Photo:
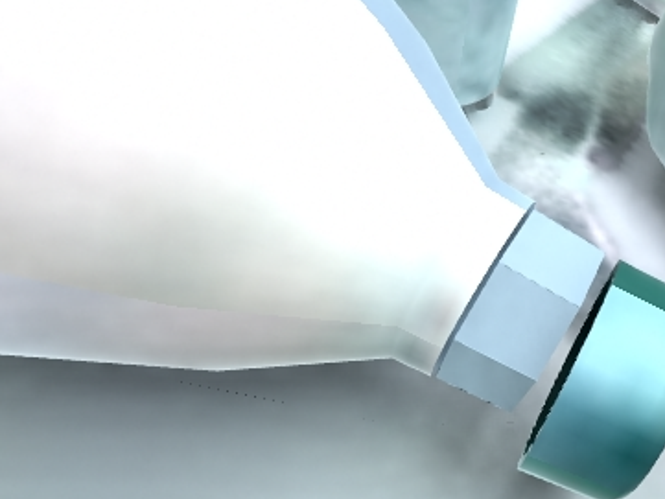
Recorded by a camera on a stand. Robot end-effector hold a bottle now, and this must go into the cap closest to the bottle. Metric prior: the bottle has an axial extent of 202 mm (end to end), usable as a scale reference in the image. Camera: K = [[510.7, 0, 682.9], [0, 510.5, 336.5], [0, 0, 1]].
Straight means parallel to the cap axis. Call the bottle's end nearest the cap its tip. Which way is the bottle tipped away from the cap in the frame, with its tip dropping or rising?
dropping

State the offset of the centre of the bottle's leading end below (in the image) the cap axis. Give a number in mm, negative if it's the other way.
-3.9

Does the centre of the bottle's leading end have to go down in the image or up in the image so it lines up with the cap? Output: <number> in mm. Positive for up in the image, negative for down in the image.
-3.9

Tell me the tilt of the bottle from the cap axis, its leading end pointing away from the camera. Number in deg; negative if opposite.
+5.5

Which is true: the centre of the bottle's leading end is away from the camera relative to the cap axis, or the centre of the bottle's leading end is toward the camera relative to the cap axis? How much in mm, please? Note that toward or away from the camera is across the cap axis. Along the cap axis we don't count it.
Unclear from this view: probably between 10.0 mm toward and 14.0 mm away. I'd look again from closer, or from another side.
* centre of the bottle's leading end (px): (557, 326)
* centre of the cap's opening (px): (569, 360)
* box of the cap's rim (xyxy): [523, 271, 614, 455]
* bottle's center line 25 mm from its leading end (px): (395, 238)
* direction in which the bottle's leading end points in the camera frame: [0.82, 0.48, 0.31]
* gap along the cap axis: 3.8 mm
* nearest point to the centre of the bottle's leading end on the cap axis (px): (545, 349)
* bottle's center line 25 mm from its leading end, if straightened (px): (394, 249)
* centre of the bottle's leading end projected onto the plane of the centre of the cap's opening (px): (580, 337)
